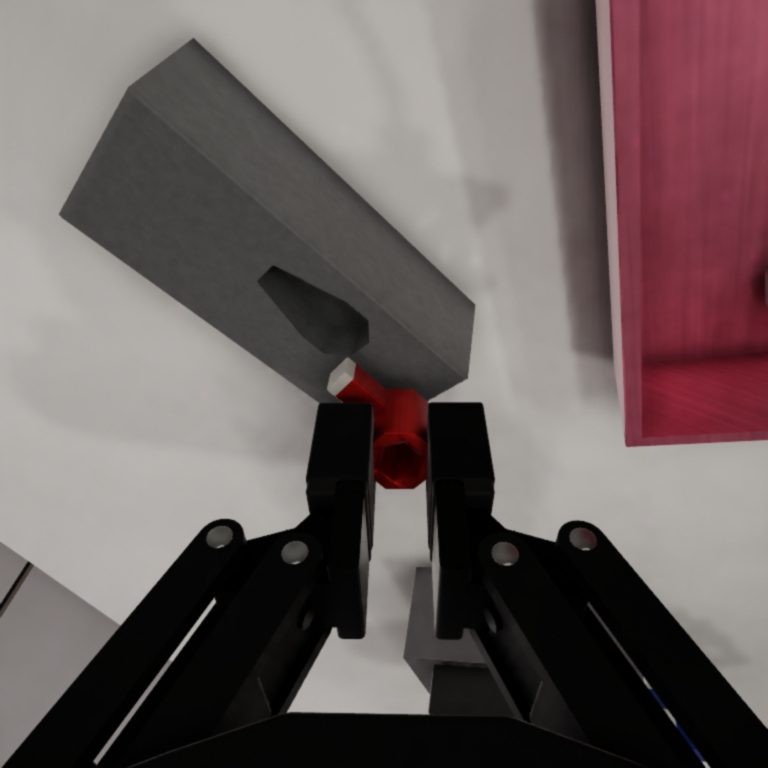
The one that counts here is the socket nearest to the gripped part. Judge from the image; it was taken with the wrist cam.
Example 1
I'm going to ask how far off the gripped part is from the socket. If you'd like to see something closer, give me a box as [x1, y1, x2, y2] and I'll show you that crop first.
[150, 130, 530, 510]
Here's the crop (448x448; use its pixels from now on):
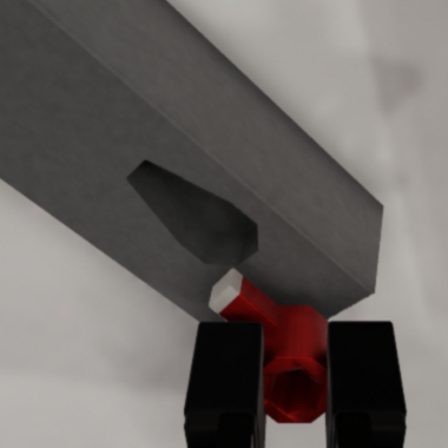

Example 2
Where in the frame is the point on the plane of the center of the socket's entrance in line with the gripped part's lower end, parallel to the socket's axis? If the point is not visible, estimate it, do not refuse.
[282, 279]

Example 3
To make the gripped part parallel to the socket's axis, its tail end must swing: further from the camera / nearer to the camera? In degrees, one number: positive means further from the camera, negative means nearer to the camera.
18

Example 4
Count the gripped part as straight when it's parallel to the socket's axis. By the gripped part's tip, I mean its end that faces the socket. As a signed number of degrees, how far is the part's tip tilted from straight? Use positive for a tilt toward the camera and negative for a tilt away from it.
-18°

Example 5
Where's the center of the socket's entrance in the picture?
[193, 215]

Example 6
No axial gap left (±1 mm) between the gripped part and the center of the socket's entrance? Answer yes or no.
no

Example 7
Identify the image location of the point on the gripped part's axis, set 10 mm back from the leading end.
[270, 354]

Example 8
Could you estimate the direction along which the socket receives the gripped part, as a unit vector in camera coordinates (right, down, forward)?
[0.17, -0.71, 0.68]

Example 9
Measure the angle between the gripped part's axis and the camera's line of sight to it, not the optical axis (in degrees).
31°

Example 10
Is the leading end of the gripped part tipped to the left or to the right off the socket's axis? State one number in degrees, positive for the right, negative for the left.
-3

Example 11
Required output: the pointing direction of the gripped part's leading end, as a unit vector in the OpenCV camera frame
[0.03, -0.49, 0.87]

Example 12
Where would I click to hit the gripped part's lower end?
[273, 319]

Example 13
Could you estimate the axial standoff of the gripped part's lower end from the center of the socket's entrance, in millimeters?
9.1 mm

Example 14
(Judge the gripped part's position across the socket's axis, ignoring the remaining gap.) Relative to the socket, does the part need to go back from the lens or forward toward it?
Forward toward the lens, 7.5 mm.

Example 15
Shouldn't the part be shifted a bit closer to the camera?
Yes
